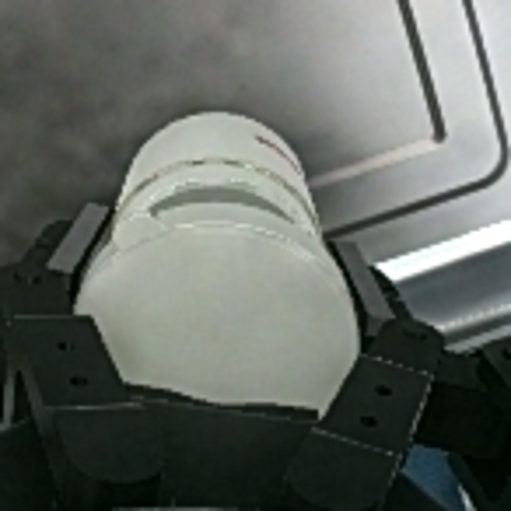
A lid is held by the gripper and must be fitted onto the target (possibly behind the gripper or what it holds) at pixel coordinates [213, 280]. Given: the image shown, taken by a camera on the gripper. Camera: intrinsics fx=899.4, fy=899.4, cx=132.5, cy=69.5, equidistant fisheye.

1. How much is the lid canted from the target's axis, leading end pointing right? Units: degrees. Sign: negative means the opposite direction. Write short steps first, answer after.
Leading end at (213, 330)
10 mm back along its center line: (212, 357)
If it were straight, that would be at (212, 358)
The difference has a component of 0.1 px left
At about 5.56 px/mm, that's 0.1 / 5.56 = 0.0 mm
Its back end leans asin(0.0 / 10) = 0° that way
Answer: 0

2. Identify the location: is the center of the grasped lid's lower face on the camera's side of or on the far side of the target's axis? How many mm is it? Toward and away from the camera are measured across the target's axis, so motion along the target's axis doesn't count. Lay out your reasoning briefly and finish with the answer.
Leading end at (213, 330), target at (213, 280)
Gap along the axis ≈ 16.9 mm
Pushed straight on, it lands at (214, 289)
Its miss has a component of 8.3 px away from the camera
Scale that way ≈ 4.26 px/mm
Offset = 8.3 / 4.26 = 1.9 mm
Answer: Far side, 1.9 mm
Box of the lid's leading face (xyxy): [74, 201, 352, 440]
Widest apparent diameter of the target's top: 219 px
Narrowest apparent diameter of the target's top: 193 px
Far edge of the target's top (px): (211, 372)
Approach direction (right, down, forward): [0.09, -0.24, 0.97]
